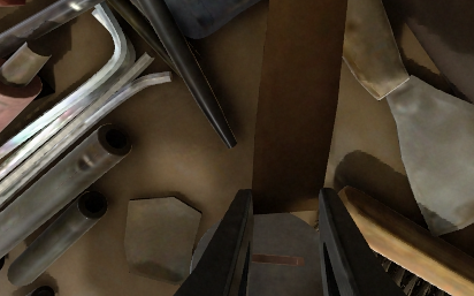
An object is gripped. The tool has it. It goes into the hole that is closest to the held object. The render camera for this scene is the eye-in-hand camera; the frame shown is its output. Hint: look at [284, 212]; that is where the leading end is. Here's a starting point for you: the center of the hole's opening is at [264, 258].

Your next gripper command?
Swing the object's tail end 15 deg away from the camera, pivoting on its leading end. Turn it 6 deg clockwise, as seen from its tail end. Shift the object 6.4 mm left and 2.6 mm away from the camera. Then slide it straight in.
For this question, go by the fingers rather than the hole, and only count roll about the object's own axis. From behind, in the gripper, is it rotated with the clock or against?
against
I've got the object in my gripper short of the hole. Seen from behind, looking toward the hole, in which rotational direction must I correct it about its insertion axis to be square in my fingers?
Clockwise
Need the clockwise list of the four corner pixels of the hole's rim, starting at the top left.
[231, 252], [297, 257], [297, 265], [230, 260]
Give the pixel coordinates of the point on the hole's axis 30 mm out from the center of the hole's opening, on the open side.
[268, 191]
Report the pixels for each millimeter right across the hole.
2.6
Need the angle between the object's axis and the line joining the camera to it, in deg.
34 deg
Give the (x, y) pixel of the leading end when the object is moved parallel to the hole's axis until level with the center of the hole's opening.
[280, 267]
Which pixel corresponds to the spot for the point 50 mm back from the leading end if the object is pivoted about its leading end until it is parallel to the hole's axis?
[296, 78]
